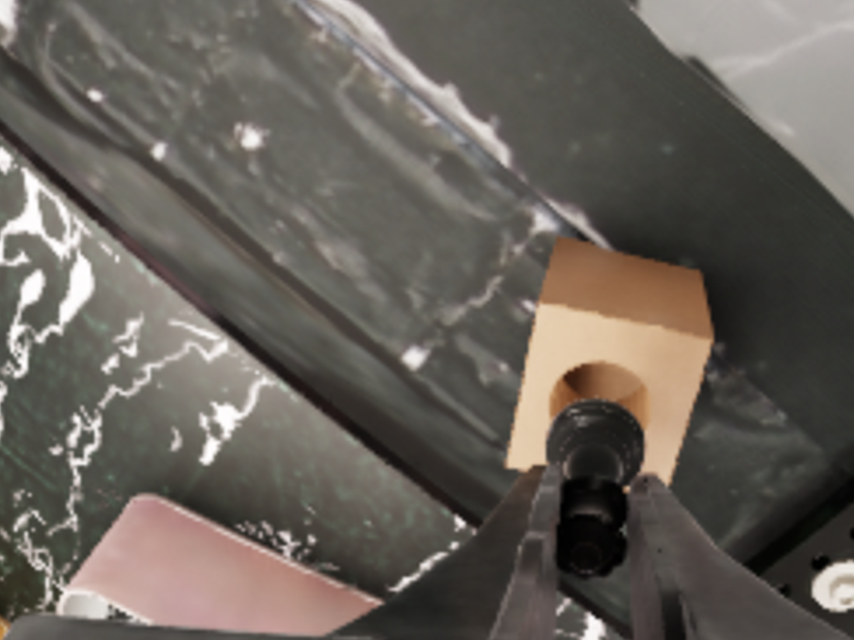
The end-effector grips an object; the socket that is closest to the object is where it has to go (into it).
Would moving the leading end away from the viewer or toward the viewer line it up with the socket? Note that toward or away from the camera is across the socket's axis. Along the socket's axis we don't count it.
Away

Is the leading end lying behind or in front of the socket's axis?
In front

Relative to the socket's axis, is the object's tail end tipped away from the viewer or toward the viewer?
Toward

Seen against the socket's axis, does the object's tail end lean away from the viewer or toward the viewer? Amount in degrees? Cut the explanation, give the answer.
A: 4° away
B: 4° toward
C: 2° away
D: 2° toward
B

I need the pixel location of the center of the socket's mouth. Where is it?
(599, 408)

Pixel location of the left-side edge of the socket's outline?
(548, 404)

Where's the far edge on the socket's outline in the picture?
(596, 452)

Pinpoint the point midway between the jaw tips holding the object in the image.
(590, 463)

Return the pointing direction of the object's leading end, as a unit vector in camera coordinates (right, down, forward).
[0.02, -0.41, 0.91]

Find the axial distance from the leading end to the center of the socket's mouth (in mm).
29 mm

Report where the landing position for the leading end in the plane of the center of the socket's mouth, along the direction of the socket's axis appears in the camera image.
(601, 377)
